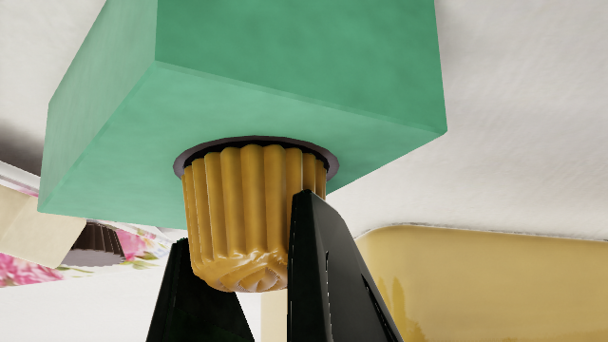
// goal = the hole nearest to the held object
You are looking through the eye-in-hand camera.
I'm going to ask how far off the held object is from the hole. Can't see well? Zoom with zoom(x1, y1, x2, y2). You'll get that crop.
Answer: zoom(90, 40, 390, 340)
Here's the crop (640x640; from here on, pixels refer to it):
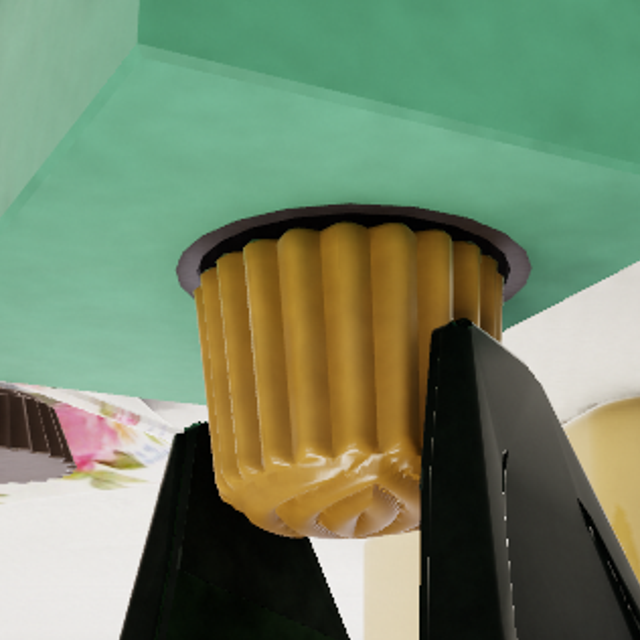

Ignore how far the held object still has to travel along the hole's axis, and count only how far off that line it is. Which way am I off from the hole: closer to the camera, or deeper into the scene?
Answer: Closer to the camera.

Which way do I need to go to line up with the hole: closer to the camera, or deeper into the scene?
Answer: Deeper into the scene.

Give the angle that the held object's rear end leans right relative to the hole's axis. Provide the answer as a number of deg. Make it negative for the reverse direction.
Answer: 2

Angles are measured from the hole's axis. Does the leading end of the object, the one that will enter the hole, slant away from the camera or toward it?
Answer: away

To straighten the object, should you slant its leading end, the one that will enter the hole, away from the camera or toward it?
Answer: toward
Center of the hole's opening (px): [354, 277]
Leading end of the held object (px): [349, 286]
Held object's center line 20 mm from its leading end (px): [359, 499]
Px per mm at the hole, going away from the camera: 3.7
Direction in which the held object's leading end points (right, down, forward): [-0.07, -0.93, 0.37]
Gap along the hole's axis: 2 mm
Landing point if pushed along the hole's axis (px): [349, 269]
